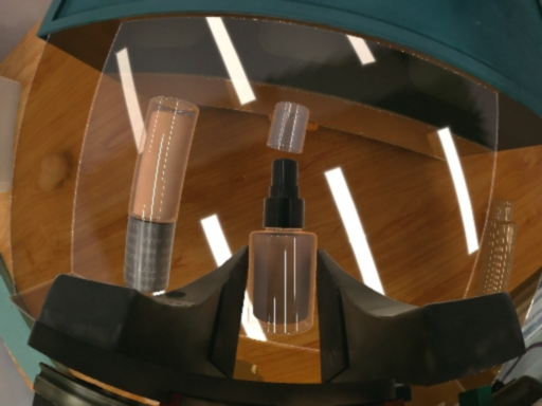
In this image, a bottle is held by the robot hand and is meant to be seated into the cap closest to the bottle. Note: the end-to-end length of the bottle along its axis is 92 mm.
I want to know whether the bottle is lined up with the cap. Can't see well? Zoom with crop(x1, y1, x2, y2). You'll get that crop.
crop(230, 110, 390, 270)
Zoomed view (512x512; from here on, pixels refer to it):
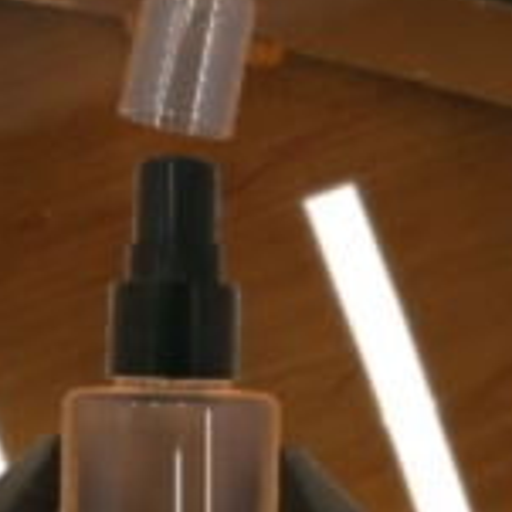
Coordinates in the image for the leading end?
[177, 165]
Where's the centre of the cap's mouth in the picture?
[174, 124]
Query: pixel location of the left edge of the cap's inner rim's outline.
[123, 113]
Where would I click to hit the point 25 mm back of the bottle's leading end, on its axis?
[174, 306]
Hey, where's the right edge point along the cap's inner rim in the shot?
[225, 135]
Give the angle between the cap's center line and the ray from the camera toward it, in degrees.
82°
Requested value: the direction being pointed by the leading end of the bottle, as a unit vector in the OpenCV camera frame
[0.03, -0.99, 0.11]
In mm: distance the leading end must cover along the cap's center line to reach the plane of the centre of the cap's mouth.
6.2 mm
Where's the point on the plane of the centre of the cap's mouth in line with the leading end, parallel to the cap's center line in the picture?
[184, 131]
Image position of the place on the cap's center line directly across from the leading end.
[167, 159]
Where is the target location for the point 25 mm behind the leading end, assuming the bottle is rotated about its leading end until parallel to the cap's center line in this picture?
[147, 303]
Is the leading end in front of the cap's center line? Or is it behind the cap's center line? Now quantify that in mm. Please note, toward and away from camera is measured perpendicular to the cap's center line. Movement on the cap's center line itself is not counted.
Unclear from this view: somewhere between 1.0 mm in front and 16.0 mm behind. A closer look or another angle would help.
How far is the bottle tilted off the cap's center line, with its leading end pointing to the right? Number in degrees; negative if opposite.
-10
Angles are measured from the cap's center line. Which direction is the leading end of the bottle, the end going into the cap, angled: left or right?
left
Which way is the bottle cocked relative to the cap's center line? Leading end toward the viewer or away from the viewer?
Away
